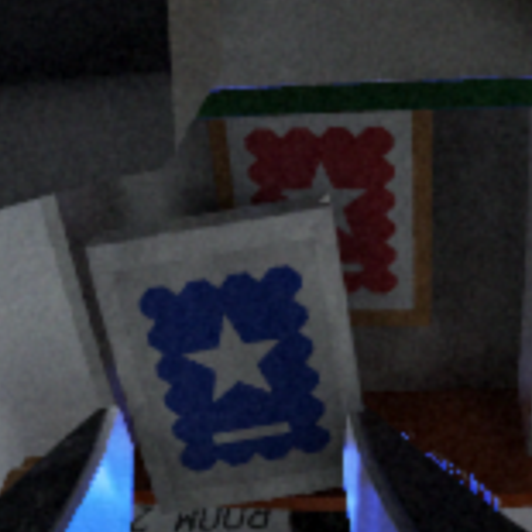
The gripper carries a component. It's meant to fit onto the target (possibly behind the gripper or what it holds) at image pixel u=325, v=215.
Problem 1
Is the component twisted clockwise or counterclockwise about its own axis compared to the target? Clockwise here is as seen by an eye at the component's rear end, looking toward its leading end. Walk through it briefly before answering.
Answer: Across its leading end, its midline runs from (128, 372) to (350, 335)
Matched to the target, that would run from (126, 362) to (351, 346)
So it's rolled about 6° counterclockwise
Final answer: counterclockwise
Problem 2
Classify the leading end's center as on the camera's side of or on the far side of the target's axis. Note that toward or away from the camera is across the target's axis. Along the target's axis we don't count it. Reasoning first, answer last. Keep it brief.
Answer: Leading end at (238, 355), target at (325, 215)
Gap along the axis ≈ 18.0 mm
Pushed straight on, it lands at (258, 281)
Its miss has a component of 80.3 px away from the camera
Scale that way ≈ 5.57 px/mm
Offset = 80.3 / 5.57 = 14.4 mm
Final answer: far side
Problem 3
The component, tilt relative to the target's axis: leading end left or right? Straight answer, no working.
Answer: left
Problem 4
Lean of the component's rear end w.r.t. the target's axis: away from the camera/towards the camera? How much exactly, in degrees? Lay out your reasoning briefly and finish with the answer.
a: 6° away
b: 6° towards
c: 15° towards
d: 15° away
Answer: Leading end at (238, 355)
10 mm back along its center line: (237, 389)
If it were straight, that would be at (224, 403)
The difference has a component of 14.8 px towards the camera
At about 5.62 px/mm, that's 14.8 / 5.62 = 2.6 mm
Its rear end leans asin(2.6 / 10) = 15° that way, so its leading end points away from the camera
Final answer: c
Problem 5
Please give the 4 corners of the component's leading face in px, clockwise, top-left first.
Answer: (92, 233), (327, 192), (370, 458), (163, 492)
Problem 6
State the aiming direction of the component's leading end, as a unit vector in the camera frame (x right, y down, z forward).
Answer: [-0.13, -0.30, 0.95]
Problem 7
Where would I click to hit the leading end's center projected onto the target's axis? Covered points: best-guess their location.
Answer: (312, 285)
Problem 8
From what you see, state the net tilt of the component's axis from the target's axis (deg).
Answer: 17°
